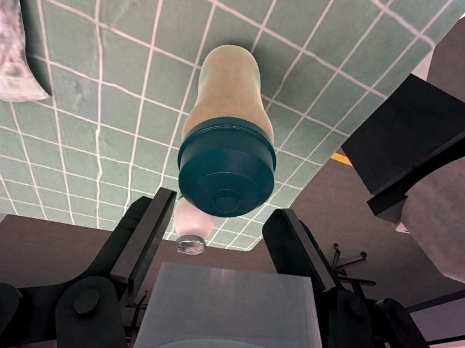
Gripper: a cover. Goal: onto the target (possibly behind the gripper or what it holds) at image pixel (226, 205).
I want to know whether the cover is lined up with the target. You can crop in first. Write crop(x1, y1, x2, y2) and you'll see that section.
crop(140, 120, 360, 340)
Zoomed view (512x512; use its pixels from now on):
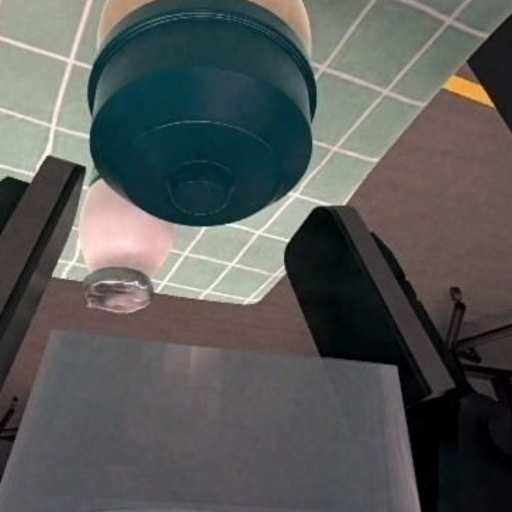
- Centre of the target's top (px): (200, 199)
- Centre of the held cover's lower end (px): (221, 347)
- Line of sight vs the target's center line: 52.5 deg
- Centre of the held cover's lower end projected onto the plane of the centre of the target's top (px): (218, 208)
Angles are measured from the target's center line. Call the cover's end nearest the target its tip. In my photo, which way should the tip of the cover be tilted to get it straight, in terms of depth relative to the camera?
Away from the camera
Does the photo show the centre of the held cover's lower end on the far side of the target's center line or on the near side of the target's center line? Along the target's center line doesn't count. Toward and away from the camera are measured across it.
Far side
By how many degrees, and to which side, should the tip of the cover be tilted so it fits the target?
5.6° to the left
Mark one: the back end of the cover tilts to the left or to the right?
left
